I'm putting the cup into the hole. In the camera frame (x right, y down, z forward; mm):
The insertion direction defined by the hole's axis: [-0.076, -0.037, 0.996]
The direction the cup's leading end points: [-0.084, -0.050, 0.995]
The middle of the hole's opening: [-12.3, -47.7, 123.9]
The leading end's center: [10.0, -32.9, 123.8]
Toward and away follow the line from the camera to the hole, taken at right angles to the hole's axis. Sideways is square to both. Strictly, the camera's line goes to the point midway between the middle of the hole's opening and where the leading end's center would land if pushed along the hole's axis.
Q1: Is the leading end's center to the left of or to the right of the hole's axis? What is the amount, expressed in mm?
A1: 25.0 mm right
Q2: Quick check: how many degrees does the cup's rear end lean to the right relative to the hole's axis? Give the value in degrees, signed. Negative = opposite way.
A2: 1
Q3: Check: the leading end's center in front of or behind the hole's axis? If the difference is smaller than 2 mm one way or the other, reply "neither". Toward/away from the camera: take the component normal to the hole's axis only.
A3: In front
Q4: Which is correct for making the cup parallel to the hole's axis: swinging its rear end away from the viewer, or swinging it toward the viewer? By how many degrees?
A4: 1° away
